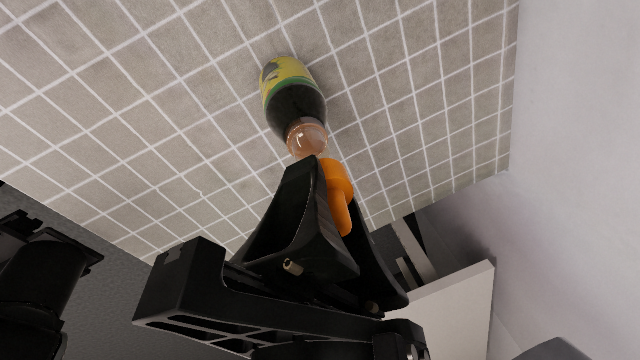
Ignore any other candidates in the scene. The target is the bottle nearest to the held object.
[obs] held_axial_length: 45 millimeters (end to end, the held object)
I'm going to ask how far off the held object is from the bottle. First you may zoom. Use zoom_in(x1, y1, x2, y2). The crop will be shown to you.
zoom_in(210, 70, 410, 270)
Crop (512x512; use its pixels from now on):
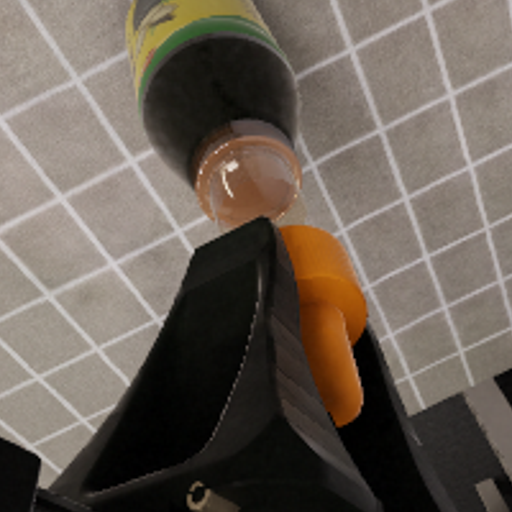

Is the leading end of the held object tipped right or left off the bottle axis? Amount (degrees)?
left, 1 degree

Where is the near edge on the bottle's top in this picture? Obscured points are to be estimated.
x=237, y=153

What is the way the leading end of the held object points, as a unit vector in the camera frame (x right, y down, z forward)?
[-0.24, -0.62, 0.75]

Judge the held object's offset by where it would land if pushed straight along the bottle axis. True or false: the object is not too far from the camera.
True

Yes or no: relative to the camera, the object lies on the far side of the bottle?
No

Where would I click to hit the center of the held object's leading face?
x=286, y=277

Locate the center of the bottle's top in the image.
x=251, y=190

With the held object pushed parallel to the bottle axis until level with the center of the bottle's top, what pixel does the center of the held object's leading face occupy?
x=251, y=185

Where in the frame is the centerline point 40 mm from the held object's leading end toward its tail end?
x=334, y=400
